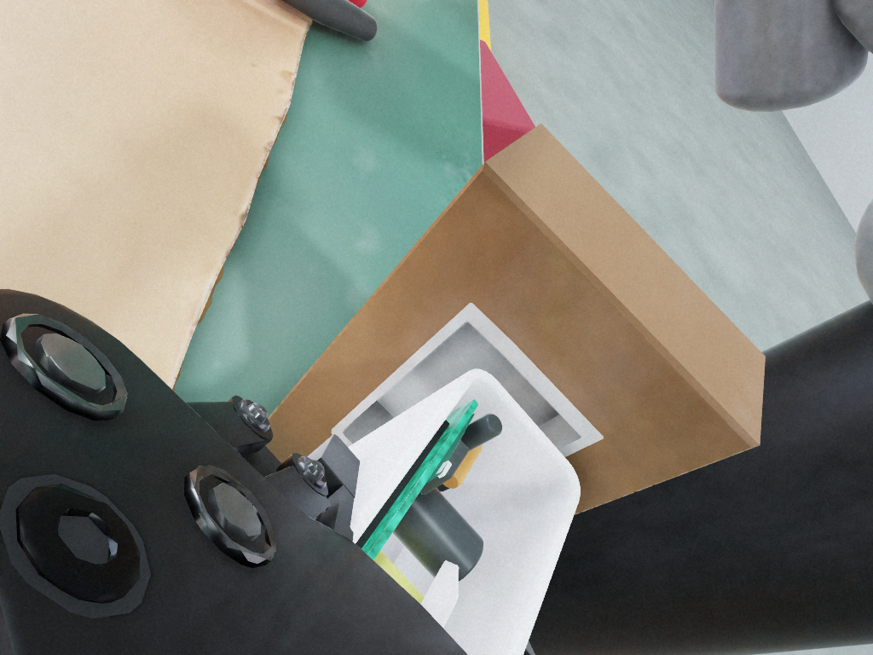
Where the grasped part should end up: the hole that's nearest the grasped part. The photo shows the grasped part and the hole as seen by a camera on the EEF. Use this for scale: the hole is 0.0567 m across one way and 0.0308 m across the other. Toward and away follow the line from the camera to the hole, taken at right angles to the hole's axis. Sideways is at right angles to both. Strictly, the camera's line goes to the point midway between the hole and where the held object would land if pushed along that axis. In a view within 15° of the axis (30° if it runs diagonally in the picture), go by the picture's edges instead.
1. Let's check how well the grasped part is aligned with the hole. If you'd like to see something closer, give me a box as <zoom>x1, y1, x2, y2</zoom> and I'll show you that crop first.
<zoom>230, 140, 720, 630</zoom>
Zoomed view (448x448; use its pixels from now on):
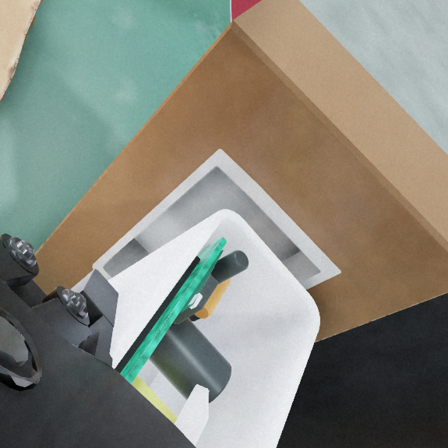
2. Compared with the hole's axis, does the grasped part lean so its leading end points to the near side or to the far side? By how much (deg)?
1° to the far side
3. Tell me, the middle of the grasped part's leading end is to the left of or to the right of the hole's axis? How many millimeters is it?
3 mm right
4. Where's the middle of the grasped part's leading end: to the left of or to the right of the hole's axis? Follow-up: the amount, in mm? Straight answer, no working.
3 mm right
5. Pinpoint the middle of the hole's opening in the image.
(194, 268)
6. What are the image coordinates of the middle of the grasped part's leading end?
(191, 297)
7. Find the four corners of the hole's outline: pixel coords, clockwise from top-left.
(100, 266), (217, 164), (322, 271), (178, 344)
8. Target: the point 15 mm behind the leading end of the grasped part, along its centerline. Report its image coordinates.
(159, 345)
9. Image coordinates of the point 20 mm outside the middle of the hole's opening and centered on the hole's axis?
(151, 328)
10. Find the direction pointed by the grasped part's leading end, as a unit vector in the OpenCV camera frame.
[0.45, -0.49, 0.75]
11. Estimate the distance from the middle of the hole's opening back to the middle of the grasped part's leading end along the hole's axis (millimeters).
7
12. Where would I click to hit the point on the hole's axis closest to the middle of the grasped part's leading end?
(180, 288)
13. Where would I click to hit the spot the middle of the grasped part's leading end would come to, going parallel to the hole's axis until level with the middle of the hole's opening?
(205, 276)
